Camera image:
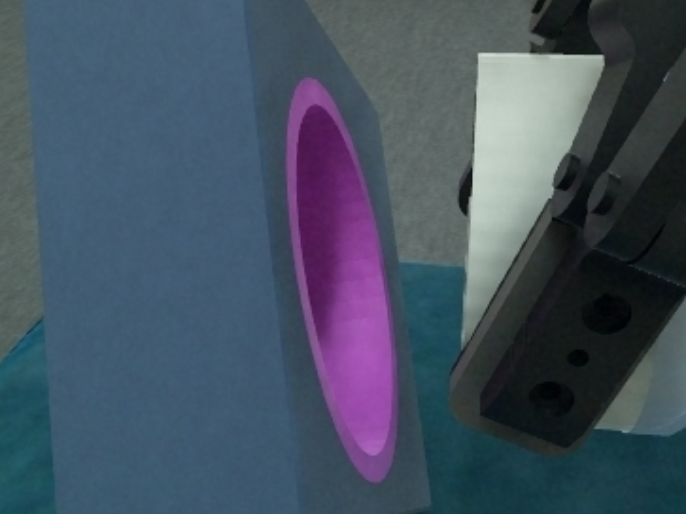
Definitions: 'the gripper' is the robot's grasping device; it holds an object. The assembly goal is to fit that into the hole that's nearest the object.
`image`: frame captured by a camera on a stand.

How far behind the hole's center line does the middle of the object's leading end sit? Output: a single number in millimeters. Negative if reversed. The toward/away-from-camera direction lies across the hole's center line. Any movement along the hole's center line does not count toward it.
-1.6
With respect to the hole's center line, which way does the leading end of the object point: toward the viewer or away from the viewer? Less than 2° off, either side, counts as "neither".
toward
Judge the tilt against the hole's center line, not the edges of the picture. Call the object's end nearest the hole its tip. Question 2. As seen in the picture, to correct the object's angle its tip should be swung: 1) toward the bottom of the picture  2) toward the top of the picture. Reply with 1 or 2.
1
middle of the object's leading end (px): (467, 237)
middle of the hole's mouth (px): (350, 278)
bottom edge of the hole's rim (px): (380, 451)
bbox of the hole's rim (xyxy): [296, 104, 392, 455]
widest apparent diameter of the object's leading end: 366 px
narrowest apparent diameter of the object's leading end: 7 px
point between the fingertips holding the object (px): (504, 301)
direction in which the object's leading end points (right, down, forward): [-0.99, -0.05, 0.13]
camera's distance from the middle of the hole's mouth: 19.1 cm
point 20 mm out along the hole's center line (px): (456, 260)
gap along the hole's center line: 22.9 mm
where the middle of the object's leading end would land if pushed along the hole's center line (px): (345, 259)
